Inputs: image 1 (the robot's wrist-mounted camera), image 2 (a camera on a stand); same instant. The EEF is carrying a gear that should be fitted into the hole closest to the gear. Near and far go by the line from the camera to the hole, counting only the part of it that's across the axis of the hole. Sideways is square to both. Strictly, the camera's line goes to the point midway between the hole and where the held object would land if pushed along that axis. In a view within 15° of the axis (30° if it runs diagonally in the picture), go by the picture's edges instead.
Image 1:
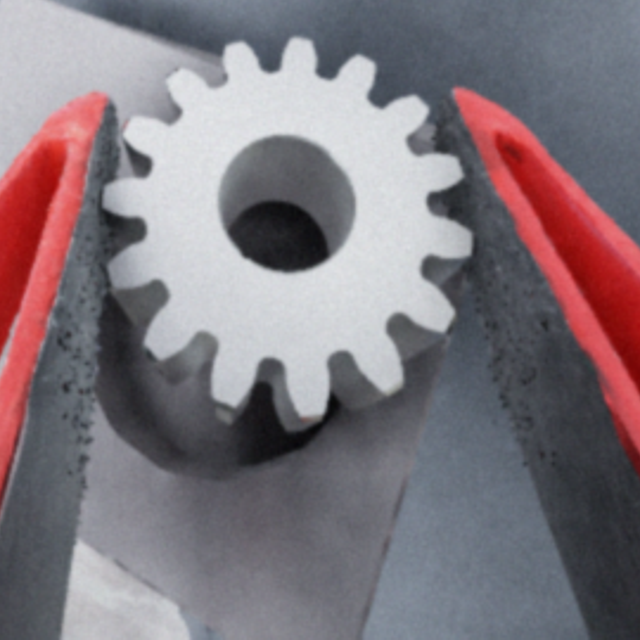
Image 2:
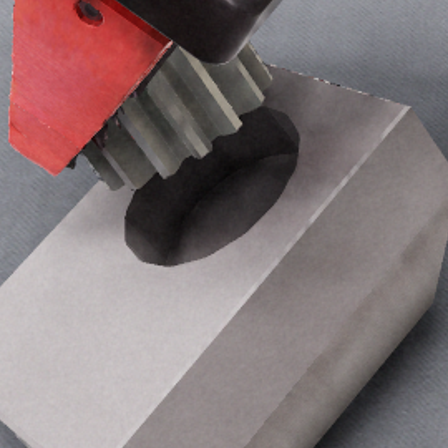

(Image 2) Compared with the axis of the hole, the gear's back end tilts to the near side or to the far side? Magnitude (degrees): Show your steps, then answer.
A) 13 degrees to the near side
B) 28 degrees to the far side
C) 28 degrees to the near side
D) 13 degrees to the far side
Leading end at (187, 127)
10 mm back along its center line: (160, 90)
If it were straight, that would be at (160, 95)
The difference has a component of 5.2 px to the far side
At about 2.38 px/mm, that's 5.2 / 2.38 = 2.2 mm
Its back end leans asin(2.2 / 10) = 13° that way, so its leading end points to the near side
So: D
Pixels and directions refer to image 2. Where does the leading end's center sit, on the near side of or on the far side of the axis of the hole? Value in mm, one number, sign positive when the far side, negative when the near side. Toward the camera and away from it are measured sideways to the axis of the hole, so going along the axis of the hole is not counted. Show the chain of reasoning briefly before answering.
Image 2: leading end at (187, 127), hole at (210, 183)
Image 1: leading end at (275, 254), hole at (216, 304)
Let g be the gap along the axis, d the offset away from image 2's camera, and s the offset to the right in image 2
s ≈ 4.0 mm
In image 2 it looks 11.9 mm out along the axis: 0.84 g + 0.55 d = 11.9
In image 1 it looks -8.0 mm across the axis (down is positive): -0.89 d + 0.45 s = -8.0
Solving: g = 7.0 mm, d = 11.0 mm
So: 11.0
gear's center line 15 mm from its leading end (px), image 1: (281, 226)
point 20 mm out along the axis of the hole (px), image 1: (180, 296)
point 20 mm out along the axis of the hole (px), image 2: (154, 119)
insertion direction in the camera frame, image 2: [0.44, 0.62, 0.65]
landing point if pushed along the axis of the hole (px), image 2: (206, 149)
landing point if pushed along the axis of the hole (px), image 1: (282, 259)
